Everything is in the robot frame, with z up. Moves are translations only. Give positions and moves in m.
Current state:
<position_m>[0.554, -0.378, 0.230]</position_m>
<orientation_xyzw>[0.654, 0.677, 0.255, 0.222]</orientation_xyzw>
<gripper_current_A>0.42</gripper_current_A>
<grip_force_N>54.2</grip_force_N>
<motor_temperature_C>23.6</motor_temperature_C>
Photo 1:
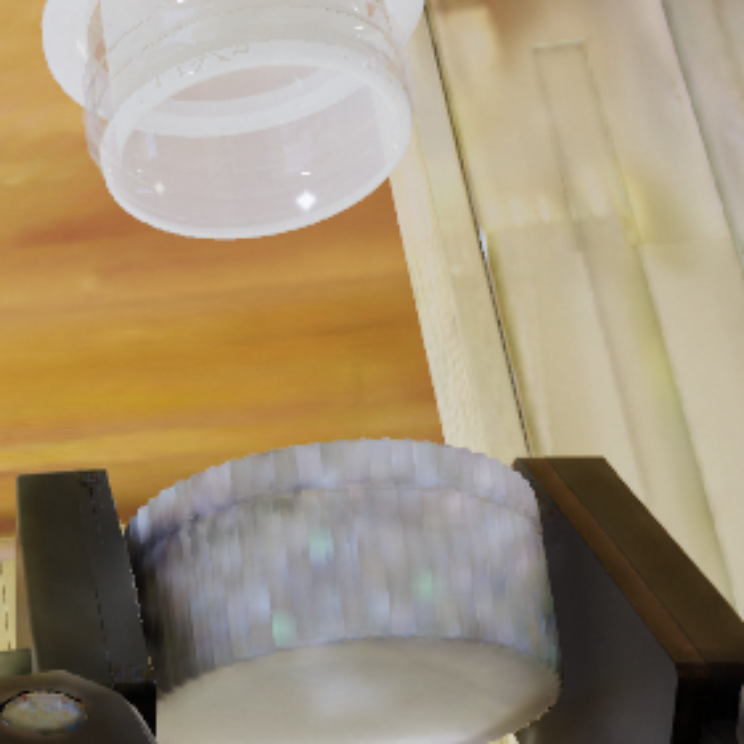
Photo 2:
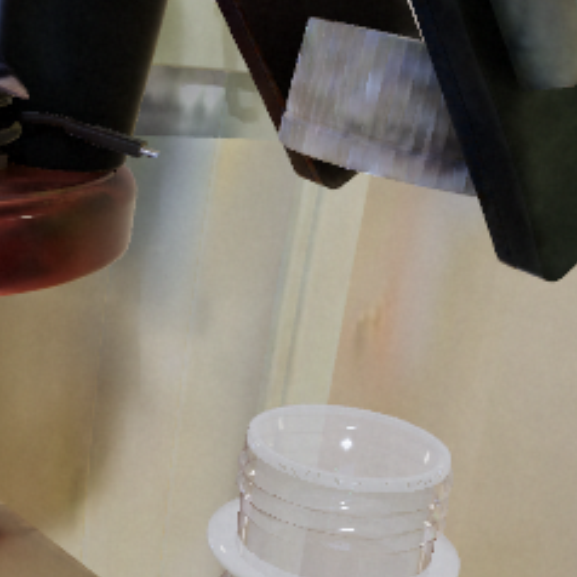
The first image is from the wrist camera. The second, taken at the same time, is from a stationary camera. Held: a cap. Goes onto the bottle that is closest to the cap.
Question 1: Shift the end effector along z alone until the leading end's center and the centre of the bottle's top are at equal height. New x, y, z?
[0.554, -0.378, 0.197]

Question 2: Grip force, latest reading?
54.2 N
